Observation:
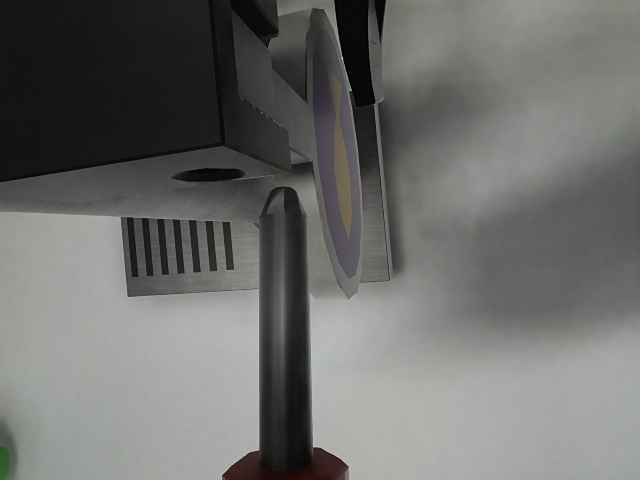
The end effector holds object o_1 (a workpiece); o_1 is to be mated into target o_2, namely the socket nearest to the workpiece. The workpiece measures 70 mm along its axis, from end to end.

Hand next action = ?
Tilt the workpiece's rear end 5° to the right and 9° further from the camera, pivoting on its leading end. Move the workpiece 9.2 mm to the left and 1.2 mm nearer to the camera. Then guide it straight in.
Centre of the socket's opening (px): x=210, y=172
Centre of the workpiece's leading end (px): x=283, y=189
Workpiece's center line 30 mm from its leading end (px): x=286, y=426
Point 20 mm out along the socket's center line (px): x=224, y=328
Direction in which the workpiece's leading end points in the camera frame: [-0.03, -0.98, 0.17]
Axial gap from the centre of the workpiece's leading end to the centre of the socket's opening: 2.6 mm
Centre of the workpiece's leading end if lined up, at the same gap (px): x=212, y=193
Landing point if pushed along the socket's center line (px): x=281, y=170
